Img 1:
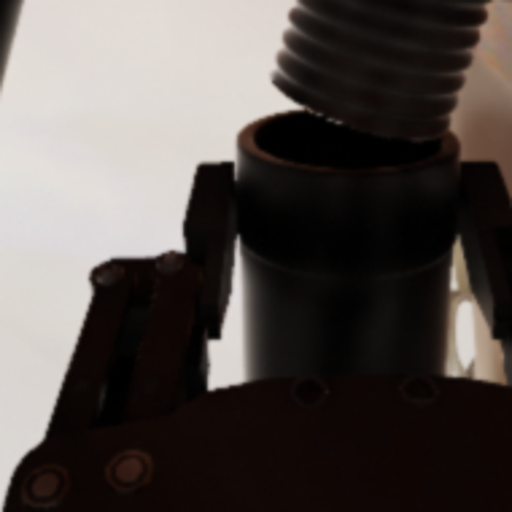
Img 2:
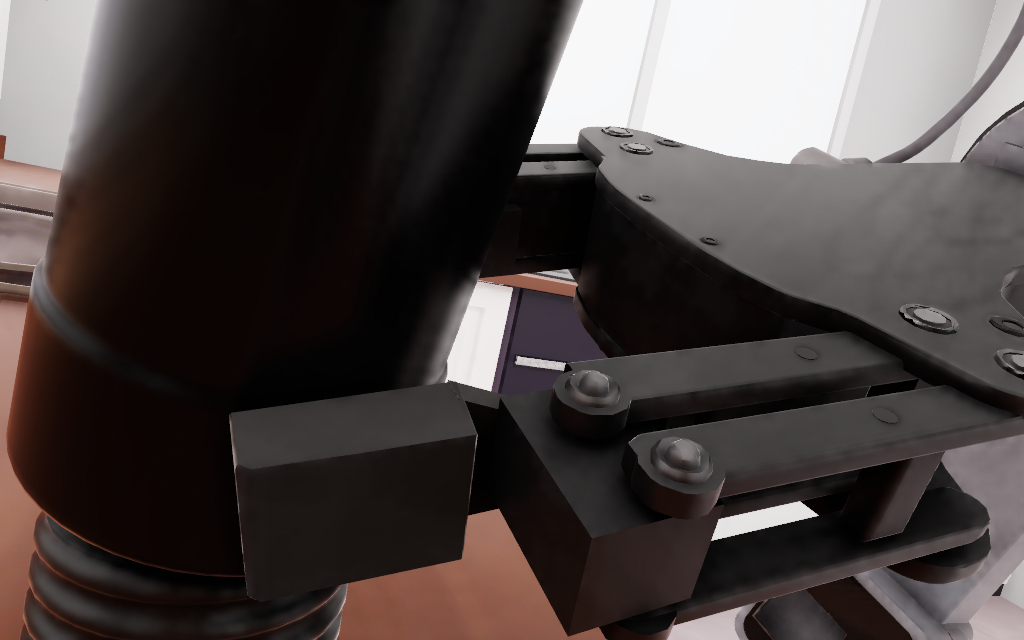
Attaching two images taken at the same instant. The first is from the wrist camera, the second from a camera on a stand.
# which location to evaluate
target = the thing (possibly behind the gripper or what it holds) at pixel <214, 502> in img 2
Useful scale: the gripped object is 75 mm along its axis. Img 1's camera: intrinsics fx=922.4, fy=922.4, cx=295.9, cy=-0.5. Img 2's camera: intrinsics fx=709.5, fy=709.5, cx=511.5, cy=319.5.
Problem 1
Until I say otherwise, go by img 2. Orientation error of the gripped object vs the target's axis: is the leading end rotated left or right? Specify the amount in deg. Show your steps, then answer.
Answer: Leading end at (225, 443)
50 mm back along its center line: (349, 22)
If it were straight, that would be at (296, 15)
The difference has a component of 49.1 px right
At about 10.26 px/mm, that's 49.1 / 10.26 = 4.8 mm
Its tail end leans asin(4.8 / 50) = 6° that way, so its leading end points left
So: 6° left

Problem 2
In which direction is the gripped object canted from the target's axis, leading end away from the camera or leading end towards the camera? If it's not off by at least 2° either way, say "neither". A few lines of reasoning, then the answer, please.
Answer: If it were straight, the gripped object would be seen about 70° from end-on
It's seen about 55° from end-on
Its tail end leans 70 - 55 = 15° towards the camera, so its leading end points away from the camera
So: Away
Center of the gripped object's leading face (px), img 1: (347, 136)
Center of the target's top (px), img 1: (359, 100)
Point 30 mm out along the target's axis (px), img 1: (314, 238)
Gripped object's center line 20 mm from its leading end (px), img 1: (346, 234)
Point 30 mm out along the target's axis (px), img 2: (254, 259)
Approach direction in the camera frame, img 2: [-0.21, 0.97, 0.13]
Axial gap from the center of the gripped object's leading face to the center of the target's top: 7.6 mm
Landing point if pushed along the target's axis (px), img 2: (215, 502)
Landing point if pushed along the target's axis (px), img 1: (359, 100)
